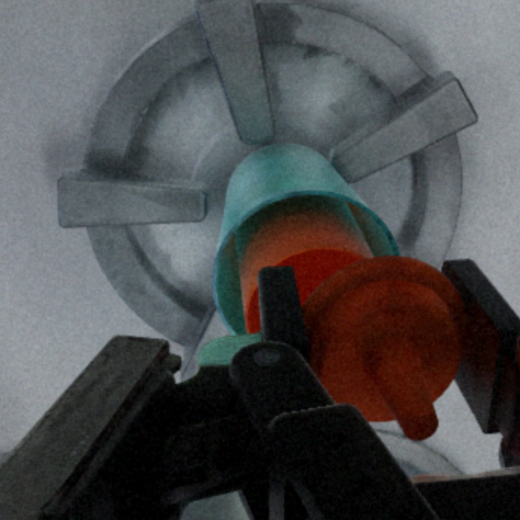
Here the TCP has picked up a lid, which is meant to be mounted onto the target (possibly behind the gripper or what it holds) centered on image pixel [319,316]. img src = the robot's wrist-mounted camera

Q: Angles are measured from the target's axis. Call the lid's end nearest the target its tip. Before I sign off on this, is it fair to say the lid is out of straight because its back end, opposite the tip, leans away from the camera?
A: Yes

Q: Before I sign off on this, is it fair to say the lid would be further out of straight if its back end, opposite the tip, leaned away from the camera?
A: Yes

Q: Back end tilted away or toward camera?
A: away

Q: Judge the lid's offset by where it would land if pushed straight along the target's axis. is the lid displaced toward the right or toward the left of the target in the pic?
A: toward the right

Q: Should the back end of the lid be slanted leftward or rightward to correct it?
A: It should be slanted leftward.

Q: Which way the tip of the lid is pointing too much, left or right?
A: It points too much to the left.

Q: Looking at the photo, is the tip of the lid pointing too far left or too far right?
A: It's pointing too far left.

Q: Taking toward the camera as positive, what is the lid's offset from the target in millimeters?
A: 6.1 mm

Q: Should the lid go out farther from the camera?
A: Yes

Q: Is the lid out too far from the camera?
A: No
